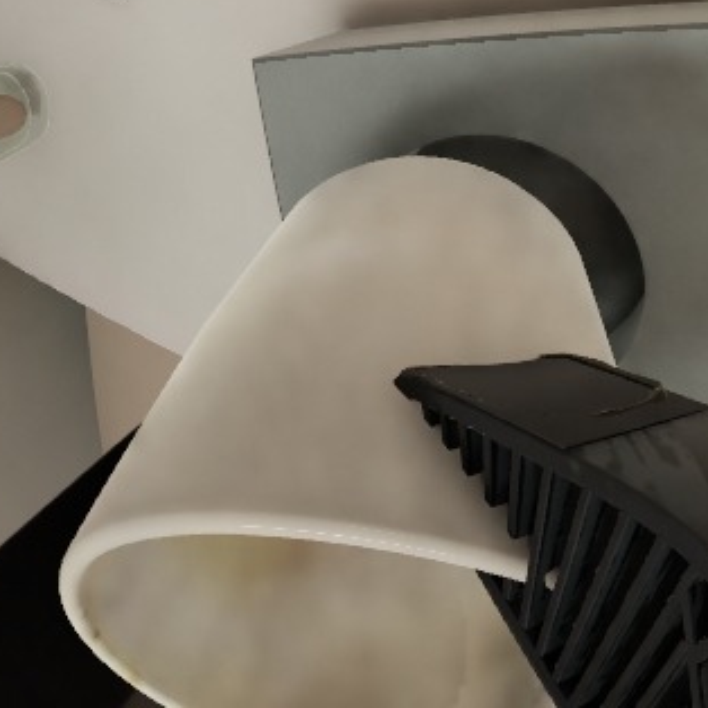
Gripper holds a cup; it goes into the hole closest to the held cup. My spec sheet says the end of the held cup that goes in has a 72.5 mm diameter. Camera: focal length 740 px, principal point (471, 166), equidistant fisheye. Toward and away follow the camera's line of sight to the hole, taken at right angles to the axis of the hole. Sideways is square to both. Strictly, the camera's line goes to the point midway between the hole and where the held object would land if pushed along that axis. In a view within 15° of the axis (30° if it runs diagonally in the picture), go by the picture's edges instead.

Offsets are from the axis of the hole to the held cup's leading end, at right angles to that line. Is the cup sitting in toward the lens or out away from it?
in
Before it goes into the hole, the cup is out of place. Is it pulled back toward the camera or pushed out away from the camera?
Pulled back
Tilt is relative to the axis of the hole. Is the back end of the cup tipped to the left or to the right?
right
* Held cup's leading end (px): (427, 288)
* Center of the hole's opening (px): (492, 282)
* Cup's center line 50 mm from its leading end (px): (397, 468)
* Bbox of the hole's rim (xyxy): [355, 134, 645, 406]
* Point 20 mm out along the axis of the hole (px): (465, 321)
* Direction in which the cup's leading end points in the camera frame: [0.05, -0.46, 0.89]
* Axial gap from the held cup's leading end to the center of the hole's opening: 22 mm
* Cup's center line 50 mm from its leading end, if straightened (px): (315, 423)
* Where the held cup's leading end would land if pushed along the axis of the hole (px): (461, 247)
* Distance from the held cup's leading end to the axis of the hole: 11 mm
